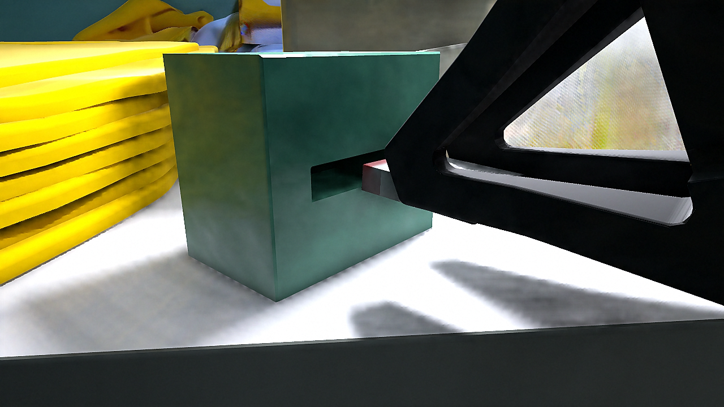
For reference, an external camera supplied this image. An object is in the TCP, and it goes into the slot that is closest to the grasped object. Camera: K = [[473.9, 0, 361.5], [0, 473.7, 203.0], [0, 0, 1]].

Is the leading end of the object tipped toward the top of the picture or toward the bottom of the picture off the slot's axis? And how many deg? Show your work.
Leading end at x=391, y=169
10 mm back along its center line: x=421, y=177
If it were straight, that would be at x=421, y=175
The difference has a component of 1.9 px toward the bottom of the picture
At about 3.77 px/mm, that's 1.9 / 3.77 = 0.5 mm
Its rear end leans asin(0.5 / 10) = 3° that way, so its leading end points toward the top of the picture
Answer: up, 3°

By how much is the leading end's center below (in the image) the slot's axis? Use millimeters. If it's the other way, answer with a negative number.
-3.4

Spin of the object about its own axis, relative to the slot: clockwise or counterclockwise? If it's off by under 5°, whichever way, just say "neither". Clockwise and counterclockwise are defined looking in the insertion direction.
neither

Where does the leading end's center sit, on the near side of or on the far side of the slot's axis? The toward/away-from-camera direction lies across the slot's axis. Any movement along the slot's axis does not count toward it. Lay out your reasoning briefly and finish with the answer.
Leading end at x=391, y=169, slot at x=351, y=173
Gap along the axis ≈ 0.5 mm
Pushed straight in, it lands at x=390, y=168
Its miss has a component of 36.8 px to the far side
Scale that way ≈ 2.36 px/mm
Offset = 36.8 / 2.36 = 15.6 mm
Answer: far side
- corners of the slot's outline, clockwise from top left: x=310, y=166, x=386, y=148, x=385, y=179, x=311, y=202
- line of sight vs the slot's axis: 49°
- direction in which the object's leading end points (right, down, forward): [-0.75, -0.26, 0.61]
